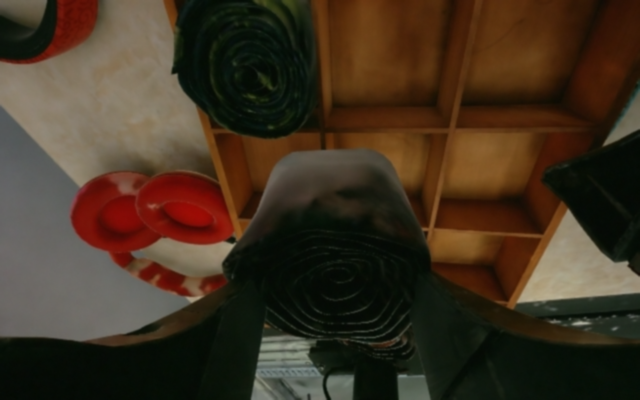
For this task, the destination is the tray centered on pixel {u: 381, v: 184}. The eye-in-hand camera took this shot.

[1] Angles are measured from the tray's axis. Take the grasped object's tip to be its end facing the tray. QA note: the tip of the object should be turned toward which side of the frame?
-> Right
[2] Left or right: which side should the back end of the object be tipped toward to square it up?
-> Left
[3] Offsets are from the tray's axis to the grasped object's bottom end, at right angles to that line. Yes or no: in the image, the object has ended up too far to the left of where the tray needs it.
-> Yes
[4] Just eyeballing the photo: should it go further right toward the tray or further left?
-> It should go further right.
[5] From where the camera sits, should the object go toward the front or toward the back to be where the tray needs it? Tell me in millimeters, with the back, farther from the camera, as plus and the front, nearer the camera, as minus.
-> +3.7 mm
